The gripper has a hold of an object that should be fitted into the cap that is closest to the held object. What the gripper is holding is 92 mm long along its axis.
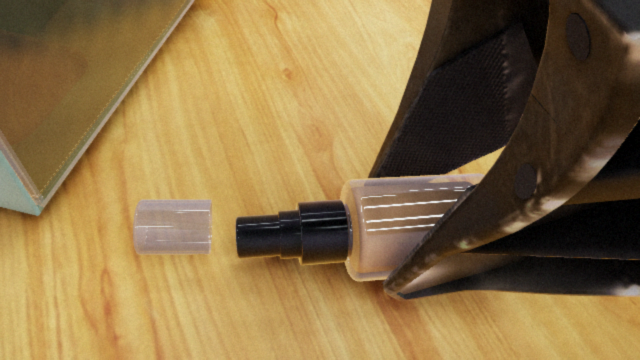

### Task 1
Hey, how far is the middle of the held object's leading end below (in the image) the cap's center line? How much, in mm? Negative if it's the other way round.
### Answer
4
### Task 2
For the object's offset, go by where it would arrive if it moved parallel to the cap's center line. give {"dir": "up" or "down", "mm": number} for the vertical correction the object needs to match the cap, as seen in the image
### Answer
{"dir": "up", "mm": 4}
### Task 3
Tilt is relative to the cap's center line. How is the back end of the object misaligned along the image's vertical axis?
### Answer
Tilted up
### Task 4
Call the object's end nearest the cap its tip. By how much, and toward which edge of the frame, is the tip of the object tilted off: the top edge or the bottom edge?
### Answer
4° toward the bottom edge
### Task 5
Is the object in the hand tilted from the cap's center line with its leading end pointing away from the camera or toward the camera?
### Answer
away
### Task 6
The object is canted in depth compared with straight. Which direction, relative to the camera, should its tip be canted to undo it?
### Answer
Toward the camera
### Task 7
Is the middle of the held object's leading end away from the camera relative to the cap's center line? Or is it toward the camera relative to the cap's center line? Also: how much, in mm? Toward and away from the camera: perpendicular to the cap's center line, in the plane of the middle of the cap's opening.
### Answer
Unclear from this view: somewhere between 22 mm toward and 5 mm away. A closer look or another angle would help.
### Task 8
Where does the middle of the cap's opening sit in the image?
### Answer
(210, 226)
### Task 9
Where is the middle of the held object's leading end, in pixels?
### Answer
(236, 237)
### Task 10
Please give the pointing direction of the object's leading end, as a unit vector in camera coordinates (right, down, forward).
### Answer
[-0.99, 0.05, -0.15]
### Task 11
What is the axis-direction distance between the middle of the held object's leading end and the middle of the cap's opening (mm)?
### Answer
9 mm
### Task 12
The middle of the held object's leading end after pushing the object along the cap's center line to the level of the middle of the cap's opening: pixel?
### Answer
(209, 237)
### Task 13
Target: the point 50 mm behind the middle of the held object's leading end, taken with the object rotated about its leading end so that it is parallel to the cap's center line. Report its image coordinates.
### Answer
(373, 236)
